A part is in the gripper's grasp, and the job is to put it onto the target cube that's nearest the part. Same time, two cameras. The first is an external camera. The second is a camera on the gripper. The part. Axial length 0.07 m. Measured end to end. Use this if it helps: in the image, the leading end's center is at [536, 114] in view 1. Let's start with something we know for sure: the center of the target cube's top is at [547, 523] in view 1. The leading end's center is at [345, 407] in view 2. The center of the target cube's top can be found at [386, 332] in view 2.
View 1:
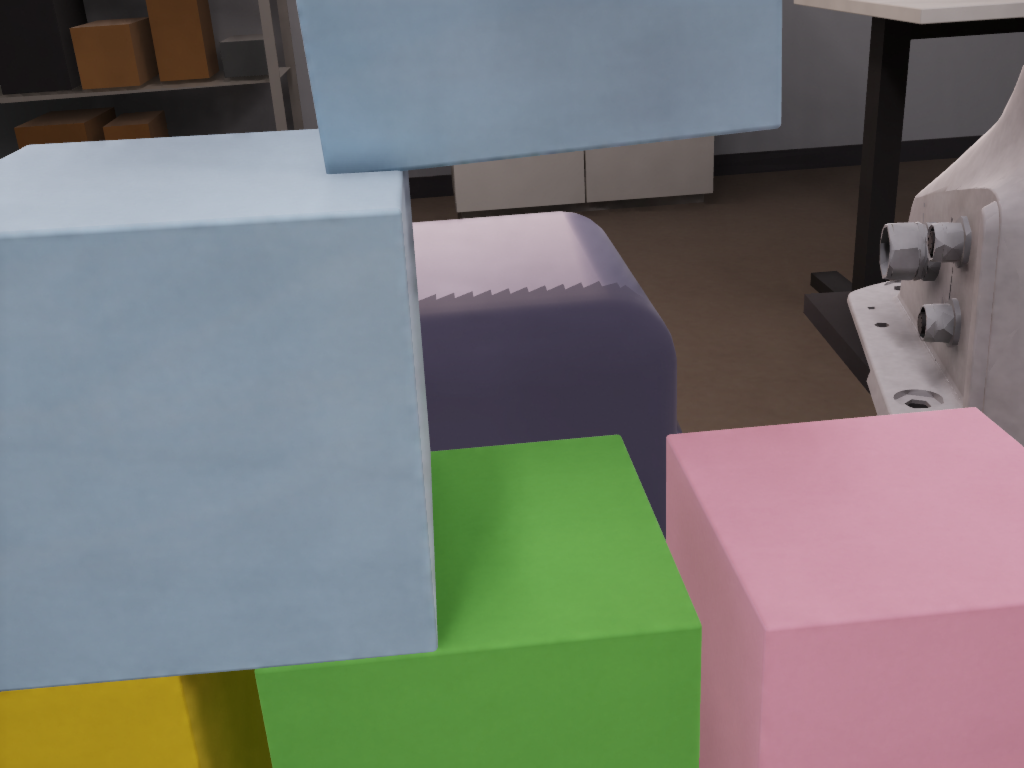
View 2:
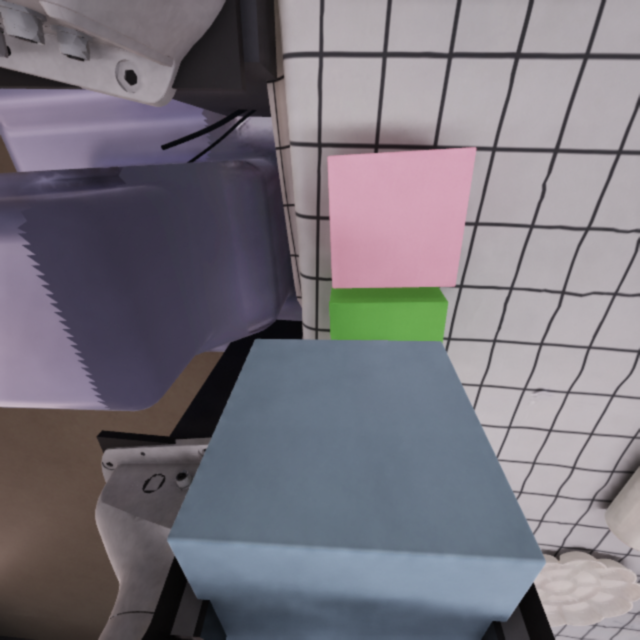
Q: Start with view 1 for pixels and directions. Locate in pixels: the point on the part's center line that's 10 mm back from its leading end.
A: [531, 57]

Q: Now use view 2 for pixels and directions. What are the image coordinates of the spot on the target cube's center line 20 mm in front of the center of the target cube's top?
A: [389, 350]

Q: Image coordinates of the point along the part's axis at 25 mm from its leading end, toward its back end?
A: [345, 458]

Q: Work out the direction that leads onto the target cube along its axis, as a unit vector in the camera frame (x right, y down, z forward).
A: [0.09, -0.46, 0.88]

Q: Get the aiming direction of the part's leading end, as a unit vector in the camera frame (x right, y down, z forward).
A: [0.07, -0.50, 0.86]

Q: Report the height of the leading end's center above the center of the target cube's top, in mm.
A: 71.2

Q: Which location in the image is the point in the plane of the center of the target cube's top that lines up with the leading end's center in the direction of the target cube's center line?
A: [347, 327]

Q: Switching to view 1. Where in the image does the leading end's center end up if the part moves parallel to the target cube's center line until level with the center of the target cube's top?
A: [552, 462]

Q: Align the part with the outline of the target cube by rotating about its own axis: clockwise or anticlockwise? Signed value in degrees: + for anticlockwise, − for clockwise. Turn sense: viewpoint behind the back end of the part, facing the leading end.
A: 2

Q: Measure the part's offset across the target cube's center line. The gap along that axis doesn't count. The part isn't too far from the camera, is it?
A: Yes, it is.

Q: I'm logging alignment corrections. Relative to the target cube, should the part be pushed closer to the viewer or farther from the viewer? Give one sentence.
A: It should be pushed closer to the viewer.

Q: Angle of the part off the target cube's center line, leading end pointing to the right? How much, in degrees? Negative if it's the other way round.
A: 2

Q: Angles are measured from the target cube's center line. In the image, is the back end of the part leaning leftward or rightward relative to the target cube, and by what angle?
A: Leftward, 2°

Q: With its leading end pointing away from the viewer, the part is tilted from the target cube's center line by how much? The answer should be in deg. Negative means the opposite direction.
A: 2

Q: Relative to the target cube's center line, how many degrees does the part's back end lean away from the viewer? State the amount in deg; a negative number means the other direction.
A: -2

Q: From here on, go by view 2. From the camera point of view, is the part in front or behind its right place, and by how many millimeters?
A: In front, 6.0 mm

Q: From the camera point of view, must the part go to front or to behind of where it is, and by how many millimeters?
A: To behind, 6.0 mm

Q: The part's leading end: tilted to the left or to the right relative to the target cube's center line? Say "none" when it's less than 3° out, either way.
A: none

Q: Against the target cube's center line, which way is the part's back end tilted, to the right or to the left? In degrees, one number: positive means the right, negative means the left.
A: 1
